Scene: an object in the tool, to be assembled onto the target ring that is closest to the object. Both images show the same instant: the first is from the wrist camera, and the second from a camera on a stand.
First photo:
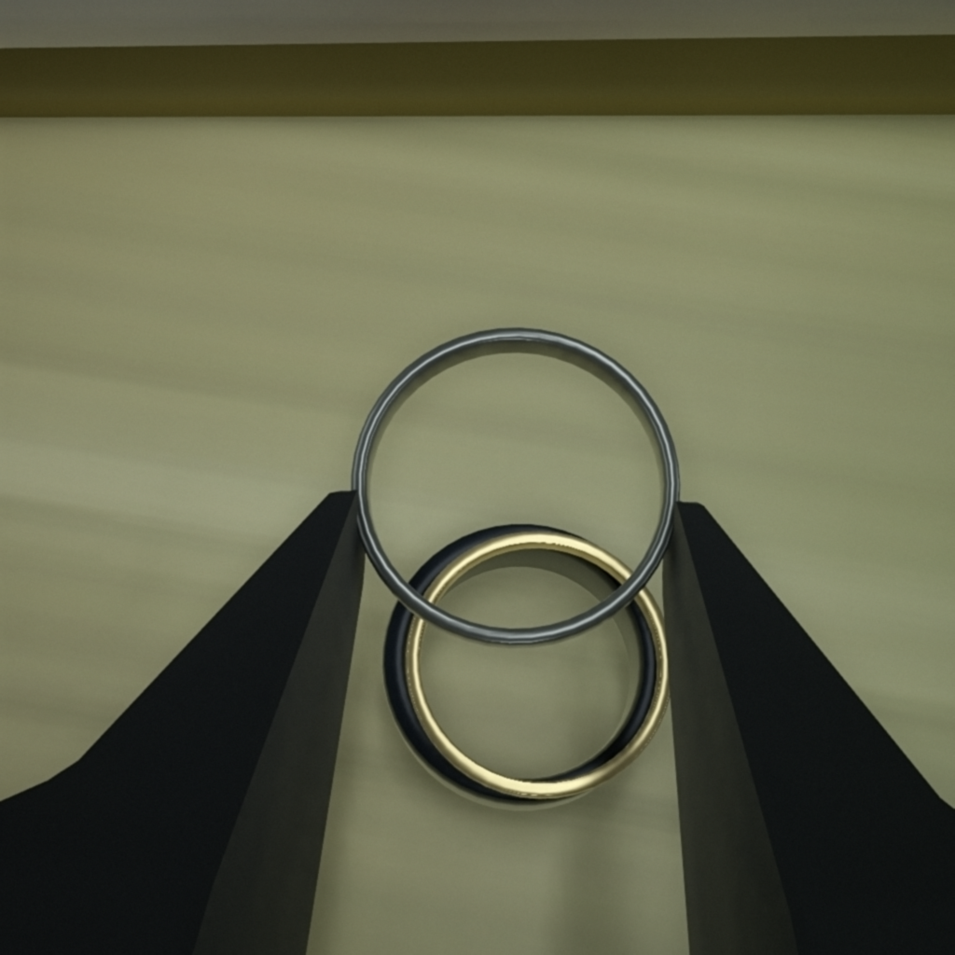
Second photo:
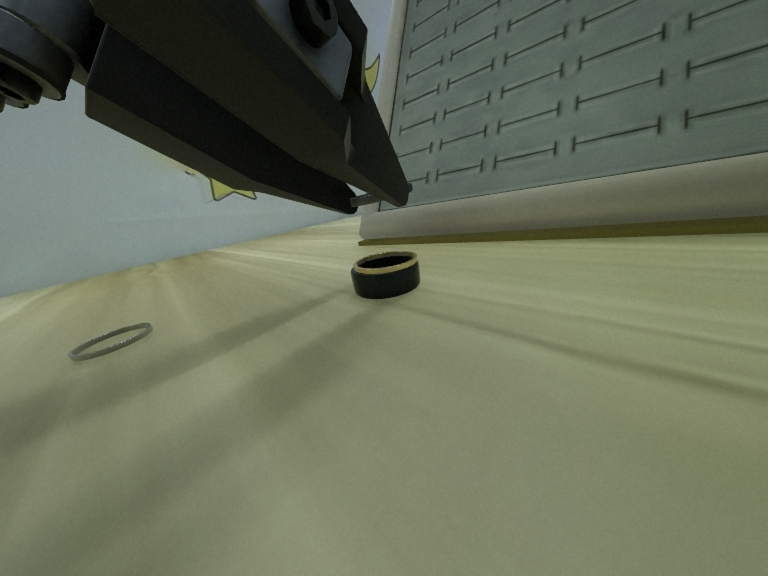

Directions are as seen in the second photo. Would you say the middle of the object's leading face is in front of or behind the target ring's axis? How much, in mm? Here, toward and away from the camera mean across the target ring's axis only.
Behind, 7 mm

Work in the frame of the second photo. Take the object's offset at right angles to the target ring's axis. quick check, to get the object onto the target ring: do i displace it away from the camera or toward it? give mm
toward the camera, 7 mm

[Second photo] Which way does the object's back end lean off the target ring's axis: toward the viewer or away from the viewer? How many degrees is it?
Toward, 4°

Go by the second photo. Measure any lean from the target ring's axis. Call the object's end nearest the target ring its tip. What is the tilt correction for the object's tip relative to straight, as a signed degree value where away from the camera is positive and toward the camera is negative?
-4°

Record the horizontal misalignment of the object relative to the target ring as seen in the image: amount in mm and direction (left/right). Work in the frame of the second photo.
2 mm right

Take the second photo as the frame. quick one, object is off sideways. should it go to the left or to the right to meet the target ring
to the left
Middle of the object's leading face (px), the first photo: [514, 488]
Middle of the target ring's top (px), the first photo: [539, 656]
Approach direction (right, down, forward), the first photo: [0.00, 0.36, 0.93]
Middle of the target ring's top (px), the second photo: [384, 258]
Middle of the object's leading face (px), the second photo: [382, 198]
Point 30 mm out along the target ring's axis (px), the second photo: [367, 157]
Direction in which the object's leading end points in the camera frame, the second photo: [0.24, 0.88, 0.41]
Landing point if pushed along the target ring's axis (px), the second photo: [390, 252]
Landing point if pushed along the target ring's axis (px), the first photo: [508, 568]
